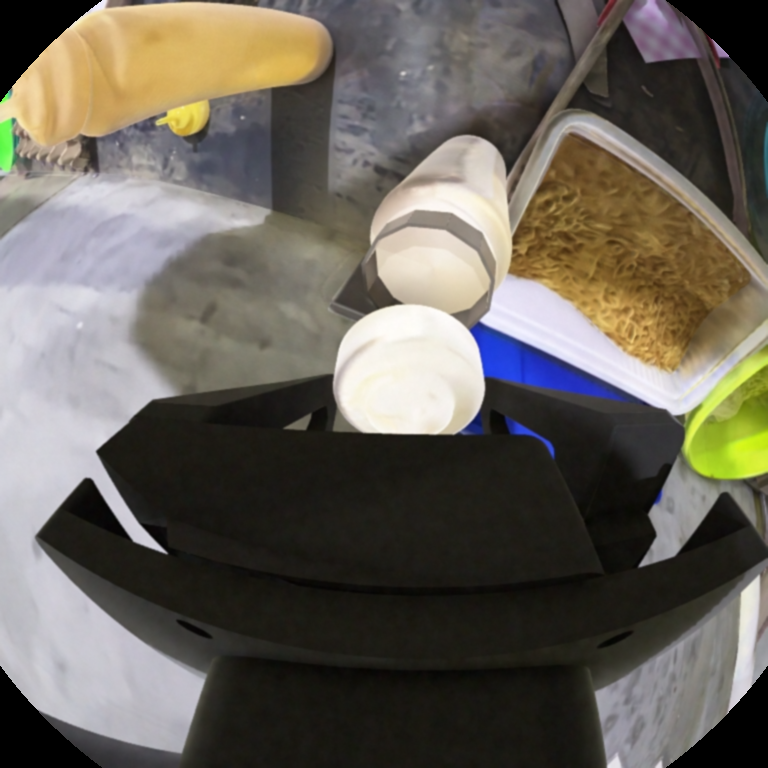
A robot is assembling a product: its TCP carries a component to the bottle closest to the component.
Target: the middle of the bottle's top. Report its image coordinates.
(425, 286)
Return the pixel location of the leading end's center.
(409, 366)
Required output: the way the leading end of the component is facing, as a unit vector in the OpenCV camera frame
[0.05, -0.73, 0.68]
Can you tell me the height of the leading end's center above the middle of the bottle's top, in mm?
19.2 mm
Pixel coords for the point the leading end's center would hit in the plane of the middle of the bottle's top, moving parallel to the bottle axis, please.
(420, 333)
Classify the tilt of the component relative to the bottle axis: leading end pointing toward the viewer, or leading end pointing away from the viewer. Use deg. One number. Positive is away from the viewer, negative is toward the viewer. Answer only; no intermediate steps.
+7
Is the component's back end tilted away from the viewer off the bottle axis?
no
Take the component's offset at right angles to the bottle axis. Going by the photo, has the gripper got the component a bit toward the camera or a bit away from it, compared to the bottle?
A bit away from the camera, 23.6 mm.
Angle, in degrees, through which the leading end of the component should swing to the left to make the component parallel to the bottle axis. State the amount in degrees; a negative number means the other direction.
-13
